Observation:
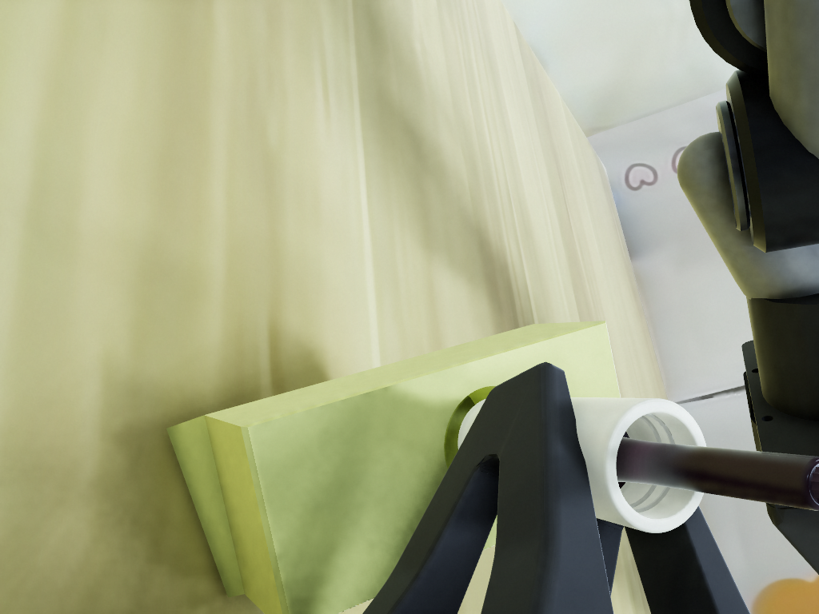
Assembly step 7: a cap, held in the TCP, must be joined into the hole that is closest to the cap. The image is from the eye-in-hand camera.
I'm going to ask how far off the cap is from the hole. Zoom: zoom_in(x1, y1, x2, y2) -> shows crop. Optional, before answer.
zoom_in(280, 104, 790, 614)
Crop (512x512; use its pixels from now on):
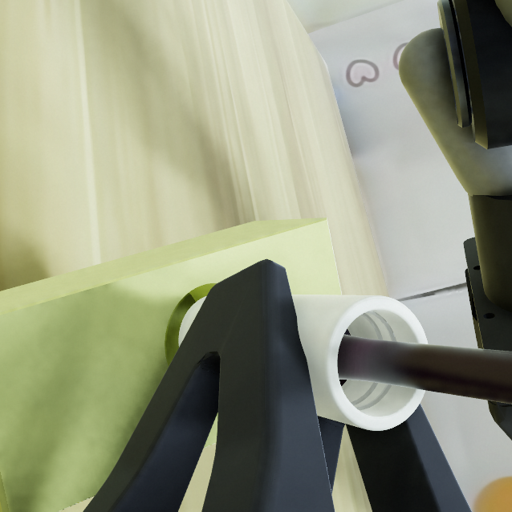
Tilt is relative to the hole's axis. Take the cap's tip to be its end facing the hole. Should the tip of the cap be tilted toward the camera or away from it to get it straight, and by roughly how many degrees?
Toward the camera, 5°
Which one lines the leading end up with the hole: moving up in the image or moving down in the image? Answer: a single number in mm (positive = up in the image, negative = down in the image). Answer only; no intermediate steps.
0
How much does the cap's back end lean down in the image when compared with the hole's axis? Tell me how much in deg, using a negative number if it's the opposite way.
-1
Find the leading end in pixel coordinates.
[217, 339]
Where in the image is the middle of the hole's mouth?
[214, 341]
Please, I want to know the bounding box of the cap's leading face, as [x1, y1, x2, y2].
[177, 293, 256, 385]
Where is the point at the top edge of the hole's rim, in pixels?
[224, 283]
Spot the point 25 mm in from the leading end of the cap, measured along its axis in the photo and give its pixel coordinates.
[305, 351]
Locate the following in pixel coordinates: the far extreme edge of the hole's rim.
[260, 349]
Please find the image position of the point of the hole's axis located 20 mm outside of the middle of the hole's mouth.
[289, 355]
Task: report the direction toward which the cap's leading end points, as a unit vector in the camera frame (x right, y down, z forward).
[-0.40, 0.09, 0.91]
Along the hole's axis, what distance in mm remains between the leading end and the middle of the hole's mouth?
1 mm
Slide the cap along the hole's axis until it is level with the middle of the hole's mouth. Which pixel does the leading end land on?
[214, 338]
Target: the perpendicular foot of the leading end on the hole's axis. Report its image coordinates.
[217, 341]
